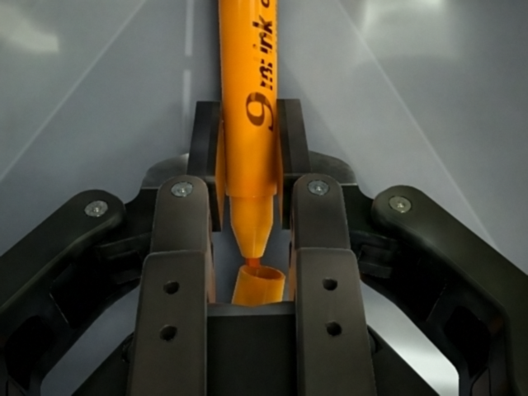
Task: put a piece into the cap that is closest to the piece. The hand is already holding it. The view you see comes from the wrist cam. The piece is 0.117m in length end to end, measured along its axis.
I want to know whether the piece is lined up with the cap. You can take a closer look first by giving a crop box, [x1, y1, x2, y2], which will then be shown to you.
[190, 160, 310, 280]
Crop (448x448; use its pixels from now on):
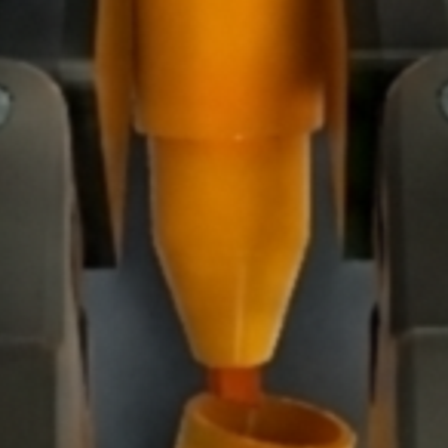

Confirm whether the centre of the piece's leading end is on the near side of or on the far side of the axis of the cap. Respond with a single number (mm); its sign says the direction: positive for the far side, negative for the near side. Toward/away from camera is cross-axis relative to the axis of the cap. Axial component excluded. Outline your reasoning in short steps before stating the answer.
Leading end at (239, 410), cap at (270, 419)
Gap along the axis ≈ 1.1 mm
Pushed straight in, it lands at (237, 421)
Its miss has a component of 8.1 px to the near side
Scale that way ≈ 3.32 px/mm
Offset = 8.1 / 3.32 = 2.4 mm
Answer: -2.4

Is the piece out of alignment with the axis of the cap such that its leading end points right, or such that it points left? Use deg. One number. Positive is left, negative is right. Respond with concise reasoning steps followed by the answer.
Leading end at (239, 410)
30 mm back along its center line: (233, 81)
If it were straight, that would be at (299, 86)
The difference has a component of 65.9 px left
At about 11.28 px/mm, that's 65.9 / 11.28 = 5.8 mm
Its back end leans asin(5.8 / 30) = 11° that way, so its leading end points right
Answer: -11

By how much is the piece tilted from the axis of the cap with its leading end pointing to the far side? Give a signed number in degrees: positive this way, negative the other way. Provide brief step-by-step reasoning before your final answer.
If it were straight, the piece would be seen about 73° from end-on
It's seen about 72° from end-on
Its back end leans 73 - 72 = 1° to the near side, so its leading end points to the far side
Answer: 1
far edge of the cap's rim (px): (273, 398)
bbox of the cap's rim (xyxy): [198, 394, 343, 446]
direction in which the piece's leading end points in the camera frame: [0.01, 0.99, 0.15]
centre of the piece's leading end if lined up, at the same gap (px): (272, 408)
